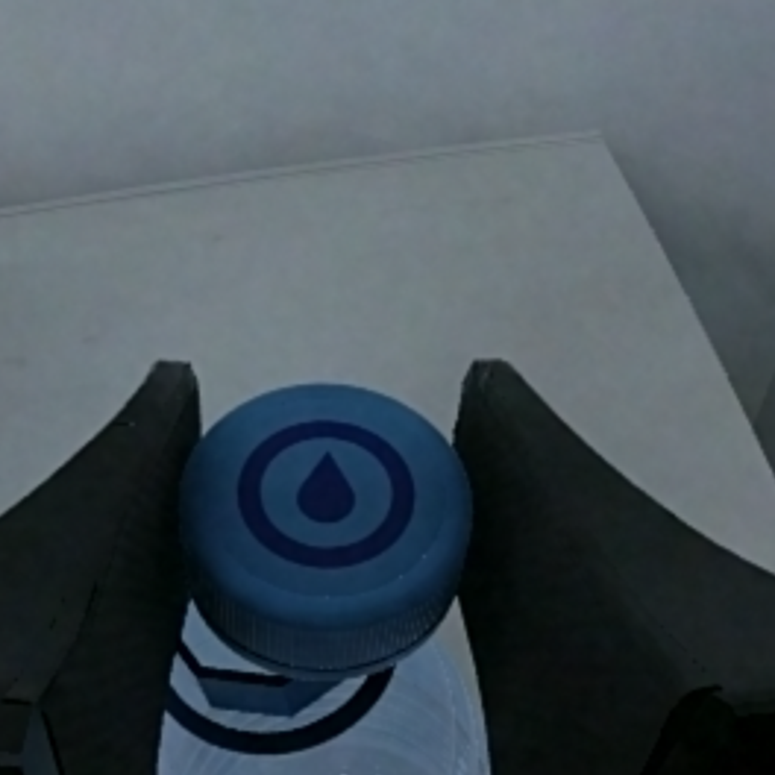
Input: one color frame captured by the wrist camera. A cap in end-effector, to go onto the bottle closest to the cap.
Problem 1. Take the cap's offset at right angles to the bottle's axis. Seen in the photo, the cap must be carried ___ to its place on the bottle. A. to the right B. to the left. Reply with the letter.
B
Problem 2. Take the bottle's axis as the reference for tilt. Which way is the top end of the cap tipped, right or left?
It's tipped right.
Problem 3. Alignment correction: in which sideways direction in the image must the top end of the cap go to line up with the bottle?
Left
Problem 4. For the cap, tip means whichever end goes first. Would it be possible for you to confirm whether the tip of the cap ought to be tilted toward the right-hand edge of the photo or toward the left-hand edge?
It ought to be tilted toward the right-hand edge.
